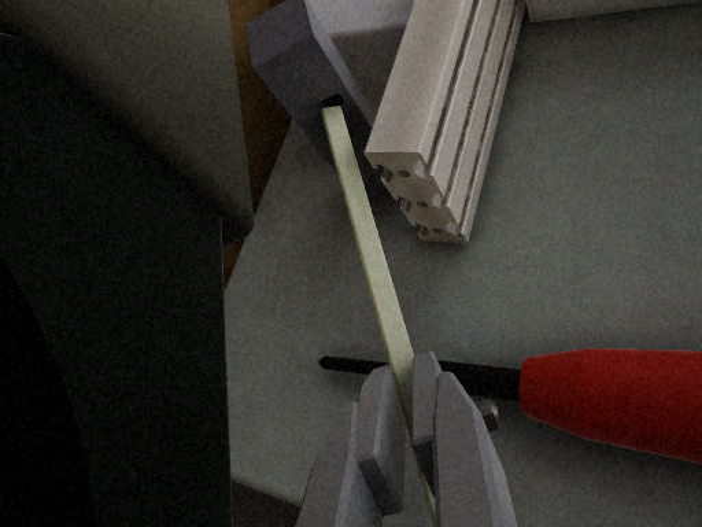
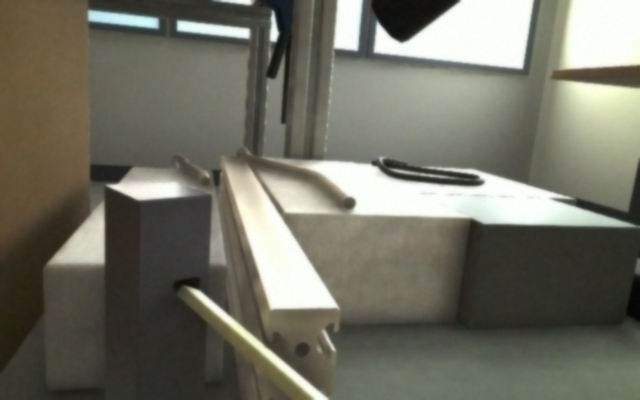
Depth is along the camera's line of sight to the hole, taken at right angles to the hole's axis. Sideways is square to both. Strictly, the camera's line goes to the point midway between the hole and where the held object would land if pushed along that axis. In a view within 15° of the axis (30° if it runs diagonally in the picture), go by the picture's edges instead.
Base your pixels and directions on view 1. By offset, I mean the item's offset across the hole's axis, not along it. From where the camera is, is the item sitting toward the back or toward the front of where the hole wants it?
back
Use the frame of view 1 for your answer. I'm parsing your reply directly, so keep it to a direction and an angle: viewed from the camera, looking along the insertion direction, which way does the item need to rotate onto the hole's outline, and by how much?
counterclockwise 27°
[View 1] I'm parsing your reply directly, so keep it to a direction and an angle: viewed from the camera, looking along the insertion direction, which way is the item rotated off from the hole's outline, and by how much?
clockwise 27°
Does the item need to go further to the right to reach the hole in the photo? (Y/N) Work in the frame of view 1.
Y
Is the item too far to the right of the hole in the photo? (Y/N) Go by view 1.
N
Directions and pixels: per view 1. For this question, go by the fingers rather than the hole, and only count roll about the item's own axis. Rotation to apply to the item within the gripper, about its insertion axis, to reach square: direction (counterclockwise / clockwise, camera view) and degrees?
counterclockwise, 24°
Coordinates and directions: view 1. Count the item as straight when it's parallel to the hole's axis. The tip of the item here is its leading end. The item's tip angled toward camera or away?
toward
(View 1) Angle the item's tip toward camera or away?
away
